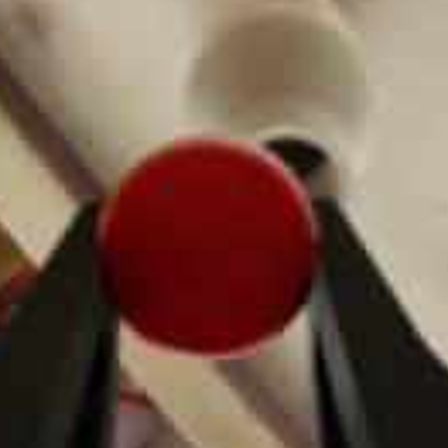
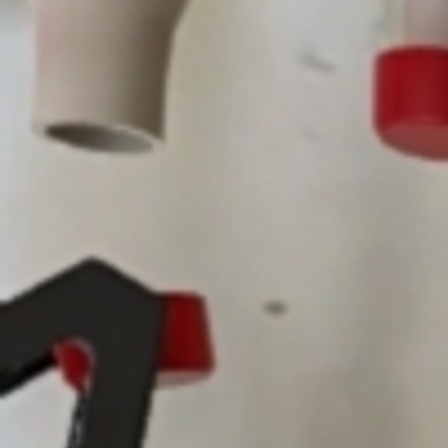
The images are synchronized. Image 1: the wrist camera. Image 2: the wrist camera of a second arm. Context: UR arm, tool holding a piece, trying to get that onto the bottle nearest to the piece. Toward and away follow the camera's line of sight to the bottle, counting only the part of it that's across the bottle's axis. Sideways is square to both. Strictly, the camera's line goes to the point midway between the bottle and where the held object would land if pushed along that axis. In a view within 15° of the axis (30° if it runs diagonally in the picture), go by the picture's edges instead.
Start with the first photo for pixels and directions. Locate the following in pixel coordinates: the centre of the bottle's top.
x=287, y=191
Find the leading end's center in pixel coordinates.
x=209, y=235
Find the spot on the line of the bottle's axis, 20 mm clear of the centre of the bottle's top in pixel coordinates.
x=290, y=237
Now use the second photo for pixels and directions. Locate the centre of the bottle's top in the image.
x=98, y=138
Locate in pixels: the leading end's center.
x=127, y=304
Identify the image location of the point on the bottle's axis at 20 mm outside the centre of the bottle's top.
x=92, y=243
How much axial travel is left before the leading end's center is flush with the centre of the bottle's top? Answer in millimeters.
33.1 mm
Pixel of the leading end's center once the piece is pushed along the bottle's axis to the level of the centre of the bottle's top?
x=137, y=128
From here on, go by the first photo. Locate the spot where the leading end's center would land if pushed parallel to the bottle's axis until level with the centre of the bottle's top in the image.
x=220, y=159
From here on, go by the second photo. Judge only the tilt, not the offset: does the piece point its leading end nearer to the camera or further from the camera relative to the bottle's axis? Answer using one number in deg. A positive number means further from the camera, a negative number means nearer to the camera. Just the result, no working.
-2.9
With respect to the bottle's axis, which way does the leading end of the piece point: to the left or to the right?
left
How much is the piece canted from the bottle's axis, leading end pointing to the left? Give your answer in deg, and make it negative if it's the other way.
12.4
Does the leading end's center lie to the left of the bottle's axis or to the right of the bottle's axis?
right
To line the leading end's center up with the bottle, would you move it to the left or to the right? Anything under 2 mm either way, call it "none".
left
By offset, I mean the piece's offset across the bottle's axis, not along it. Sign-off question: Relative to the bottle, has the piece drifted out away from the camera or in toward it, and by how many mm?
In toward the camera, 9.7 mm
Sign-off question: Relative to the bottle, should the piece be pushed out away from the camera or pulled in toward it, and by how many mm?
Out away from the camera, 9.7 mm
